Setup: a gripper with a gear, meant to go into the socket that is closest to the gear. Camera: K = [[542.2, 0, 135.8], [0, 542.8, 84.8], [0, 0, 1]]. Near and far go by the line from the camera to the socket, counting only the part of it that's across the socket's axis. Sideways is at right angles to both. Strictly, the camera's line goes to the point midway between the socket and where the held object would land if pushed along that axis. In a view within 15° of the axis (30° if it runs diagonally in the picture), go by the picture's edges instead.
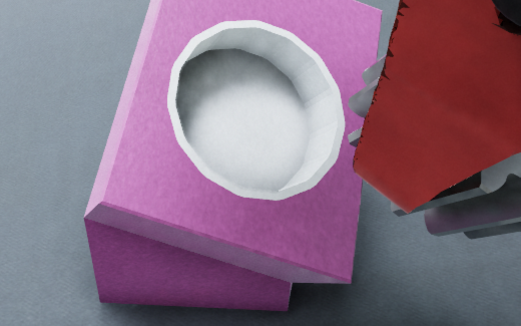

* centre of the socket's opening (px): (258, 104)
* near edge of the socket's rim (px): (185, 138)
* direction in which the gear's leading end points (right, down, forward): [-0.15, 0.37, 0.92]
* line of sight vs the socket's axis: 30 deg
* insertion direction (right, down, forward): [-0.20, 0.33, 0.92]
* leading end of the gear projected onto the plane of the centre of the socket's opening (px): (361, 164)
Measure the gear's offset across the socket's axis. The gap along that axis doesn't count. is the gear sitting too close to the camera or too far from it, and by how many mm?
too far from the camera, 18.7 mm
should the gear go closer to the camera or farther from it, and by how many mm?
closer to the camera, 18.7 mm
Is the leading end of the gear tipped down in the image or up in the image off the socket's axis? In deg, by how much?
down, 4 deg
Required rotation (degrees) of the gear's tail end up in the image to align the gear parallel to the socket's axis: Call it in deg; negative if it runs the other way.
-4
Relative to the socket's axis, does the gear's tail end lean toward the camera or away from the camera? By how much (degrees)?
toward, 1 deg
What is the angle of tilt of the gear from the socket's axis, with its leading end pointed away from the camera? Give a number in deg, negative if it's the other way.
1
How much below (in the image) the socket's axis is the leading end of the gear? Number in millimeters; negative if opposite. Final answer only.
25.8
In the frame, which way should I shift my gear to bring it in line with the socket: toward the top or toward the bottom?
top
